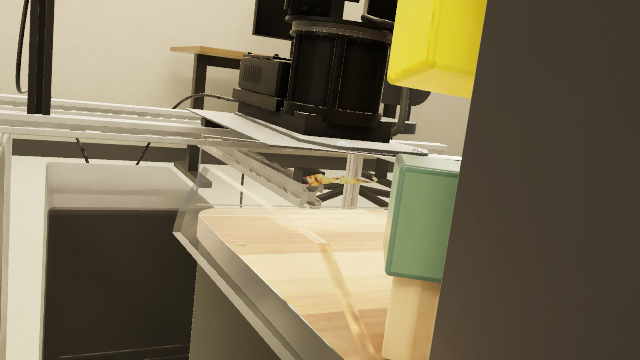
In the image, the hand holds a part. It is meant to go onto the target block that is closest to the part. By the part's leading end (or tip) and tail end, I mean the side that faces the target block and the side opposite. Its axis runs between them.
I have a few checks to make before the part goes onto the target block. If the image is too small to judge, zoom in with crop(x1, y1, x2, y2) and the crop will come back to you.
crop(300, 0, 640, 340)
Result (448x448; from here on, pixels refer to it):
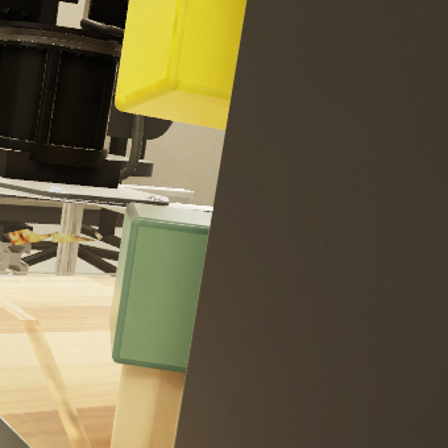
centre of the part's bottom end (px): (277, 126)
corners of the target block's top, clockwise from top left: (126, 200), (258, 217), (288, 237), (130, 216)
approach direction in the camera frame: [-0.12, 0.98, 0.17]
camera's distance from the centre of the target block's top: 15.8 cm
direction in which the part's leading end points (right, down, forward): [-0.13, 0.99, -0.01]
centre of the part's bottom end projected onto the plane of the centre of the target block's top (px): (260, 226)
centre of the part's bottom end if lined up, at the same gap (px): (215, 119)
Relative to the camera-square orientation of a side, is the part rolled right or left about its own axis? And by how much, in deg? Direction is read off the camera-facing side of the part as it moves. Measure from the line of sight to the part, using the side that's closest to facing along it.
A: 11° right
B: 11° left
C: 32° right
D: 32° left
C
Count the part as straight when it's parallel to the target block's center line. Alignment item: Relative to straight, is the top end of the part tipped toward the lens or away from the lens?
The top end is tipped 10° away from the lens.
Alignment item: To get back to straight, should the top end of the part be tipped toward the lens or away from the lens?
The top end should be tipped 10° toward the lens.
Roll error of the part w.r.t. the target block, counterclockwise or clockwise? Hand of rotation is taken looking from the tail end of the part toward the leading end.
counterclockwise
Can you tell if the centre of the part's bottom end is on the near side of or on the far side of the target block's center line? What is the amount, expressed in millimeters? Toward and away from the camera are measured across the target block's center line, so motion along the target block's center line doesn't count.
Can't tell exactly from this view: somewhere between 5 mm to the near side and 5 mm to the far side. I'd look again from closer, or from another side.
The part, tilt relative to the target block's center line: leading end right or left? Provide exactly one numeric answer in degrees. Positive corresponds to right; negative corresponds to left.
2
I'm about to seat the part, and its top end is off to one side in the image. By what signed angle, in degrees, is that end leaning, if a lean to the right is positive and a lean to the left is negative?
-2°
